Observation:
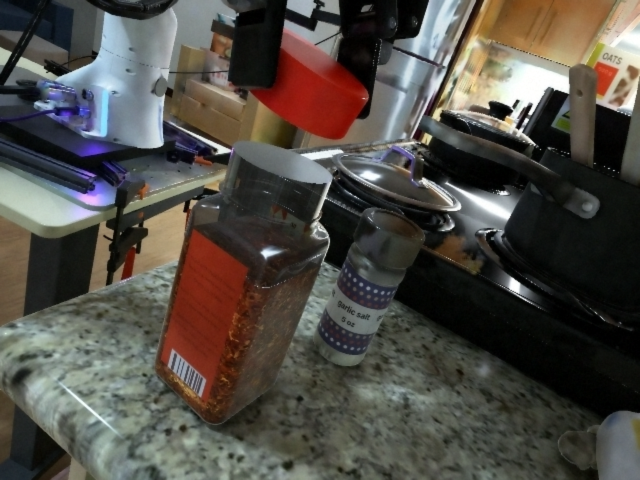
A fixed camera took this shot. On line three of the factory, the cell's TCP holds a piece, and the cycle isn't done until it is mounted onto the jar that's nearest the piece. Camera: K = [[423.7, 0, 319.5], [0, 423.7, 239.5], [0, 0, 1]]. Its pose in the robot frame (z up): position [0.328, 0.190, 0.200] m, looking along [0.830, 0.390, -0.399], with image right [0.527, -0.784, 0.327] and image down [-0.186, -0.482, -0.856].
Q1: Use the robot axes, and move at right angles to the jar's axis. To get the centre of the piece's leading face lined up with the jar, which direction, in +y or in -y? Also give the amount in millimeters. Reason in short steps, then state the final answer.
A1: Move right ≈ 3.8 mm, along [0.56, -0.83, 0.00]
Move away from the camera ≈ 0.3 mm, along [0.83, 0.56, 0.00]
y: 3.8 × -0.83 + 0.3 × 0.56 = -3.0 mm
So: -y, 3.0 mm

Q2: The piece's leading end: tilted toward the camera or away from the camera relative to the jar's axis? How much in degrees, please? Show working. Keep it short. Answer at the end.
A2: If it were straight, the piece would be seen about 82° from end-on
It's seen about 73° from end-on
Its upper end leans 82 - 73 = 9° toward the camera, so its leading end points away from the camera
So: away, 9 deg

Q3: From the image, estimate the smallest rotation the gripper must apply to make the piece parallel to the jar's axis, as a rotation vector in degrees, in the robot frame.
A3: [-15, 0, 0]

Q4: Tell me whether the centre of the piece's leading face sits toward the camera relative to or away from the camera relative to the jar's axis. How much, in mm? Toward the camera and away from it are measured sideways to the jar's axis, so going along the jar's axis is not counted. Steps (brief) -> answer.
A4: Leading end at (293, 103), jar at (284, 160)
Gap along the axis ≈ 26.7 mm
Pushed straight on, it lands at (276, 158)
Its miss has a component of 0.2 px toward the camera
Scale that way ≈ 0.55 px/mm
Offset = 0.2 / 0.55 = 0.4 mm
So: toward, 0.4 mm

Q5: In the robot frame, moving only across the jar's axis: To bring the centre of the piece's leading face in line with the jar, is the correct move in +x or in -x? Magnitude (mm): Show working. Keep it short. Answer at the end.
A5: Move right ≈ 3.8 mm, along [0.56, -0.83, 0.00]
Move away from the camera ≈ 0.3 mm, along [0.83, 0.56, 0.00]
x: 3.8 × 0.56 + 0.3 × 0.83 = 2.4 mm
So: +x, 2.4 mm

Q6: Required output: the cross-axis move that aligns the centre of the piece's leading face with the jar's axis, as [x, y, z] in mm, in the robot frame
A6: [2.4, -2.9, 0.0]

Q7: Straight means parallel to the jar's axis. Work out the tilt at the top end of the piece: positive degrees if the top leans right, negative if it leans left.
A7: +13°

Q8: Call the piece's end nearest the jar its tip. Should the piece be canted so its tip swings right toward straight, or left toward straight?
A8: Right
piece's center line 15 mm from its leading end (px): (310, 74)
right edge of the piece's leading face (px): (344, 135)
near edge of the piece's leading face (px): (284, 122)
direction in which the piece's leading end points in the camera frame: [-0.52, 0.70, 0.49]
